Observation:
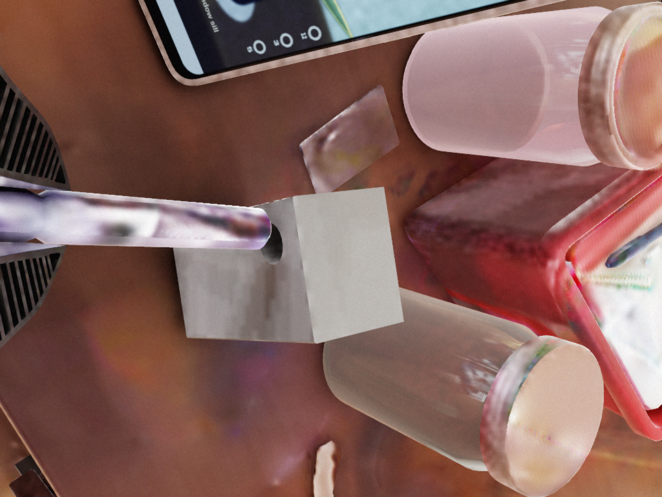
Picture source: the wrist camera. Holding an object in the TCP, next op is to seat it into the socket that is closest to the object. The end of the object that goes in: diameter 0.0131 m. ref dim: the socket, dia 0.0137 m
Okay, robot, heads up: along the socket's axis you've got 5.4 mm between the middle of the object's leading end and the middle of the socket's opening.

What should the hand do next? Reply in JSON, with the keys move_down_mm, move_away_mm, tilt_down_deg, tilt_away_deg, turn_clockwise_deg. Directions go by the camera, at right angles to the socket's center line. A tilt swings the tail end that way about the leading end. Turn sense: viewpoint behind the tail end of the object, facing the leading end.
{"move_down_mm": 4.9, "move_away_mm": 5.8, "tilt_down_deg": 9, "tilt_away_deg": 4, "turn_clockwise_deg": 0}
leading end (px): x=264, y=229
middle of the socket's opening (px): x=270, y=243
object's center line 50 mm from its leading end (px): x=114, y=220
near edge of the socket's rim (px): x=282, y=242
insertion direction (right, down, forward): [0.79, -0.13, 0.60]
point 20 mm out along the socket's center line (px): x=216, y=251
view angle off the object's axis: 54°
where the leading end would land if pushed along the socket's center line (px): x=278, y=227
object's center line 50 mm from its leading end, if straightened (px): x=110, y=249
